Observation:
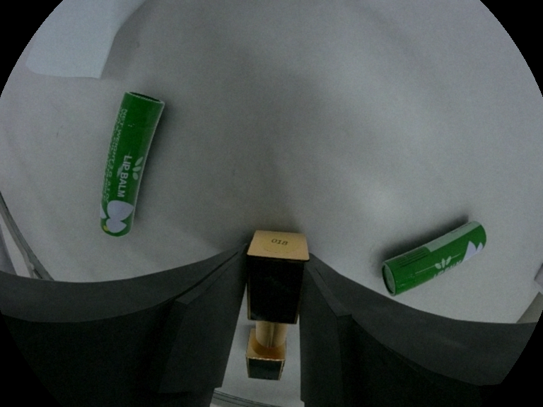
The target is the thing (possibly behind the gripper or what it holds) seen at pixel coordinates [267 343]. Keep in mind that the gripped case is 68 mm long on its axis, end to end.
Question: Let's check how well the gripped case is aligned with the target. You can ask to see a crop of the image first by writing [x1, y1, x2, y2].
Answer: [200, 230, 350, 380]
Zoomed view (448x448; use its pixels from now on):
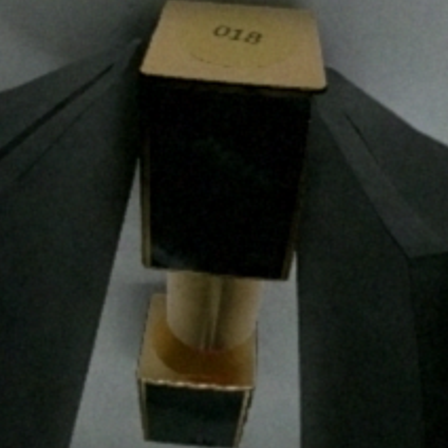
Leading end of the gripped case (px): (210, 330)
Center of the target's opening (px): (199, 338)
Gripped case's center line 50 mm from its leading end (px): (228, 142)
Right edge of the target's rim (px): (247, 341)
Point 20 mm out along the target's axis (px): (203, 284)
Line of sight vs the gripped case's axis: 34°
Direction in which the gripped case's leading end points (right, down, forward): [-0.06, 0.96, 0.28]
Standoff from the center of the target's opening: 4.5 mm
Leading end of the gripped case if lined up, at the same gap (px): (200, 327)
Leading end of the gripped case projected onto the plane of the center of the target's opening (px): (209, 341)

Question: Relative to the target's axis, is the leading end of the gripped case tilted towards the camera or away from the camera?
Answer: Towards

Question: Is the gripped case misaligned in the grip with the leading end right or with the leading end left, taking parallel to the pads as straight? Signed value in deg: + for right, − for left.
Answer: 0

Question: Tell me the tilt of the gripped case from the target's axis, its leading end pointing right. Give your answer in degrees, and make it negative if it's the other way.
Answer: 0

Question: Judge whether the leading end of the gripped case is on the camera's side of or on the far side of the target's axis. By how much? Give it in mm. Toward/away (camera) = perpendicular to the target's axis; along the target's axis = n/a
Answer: Camera's side, 0.4 mm
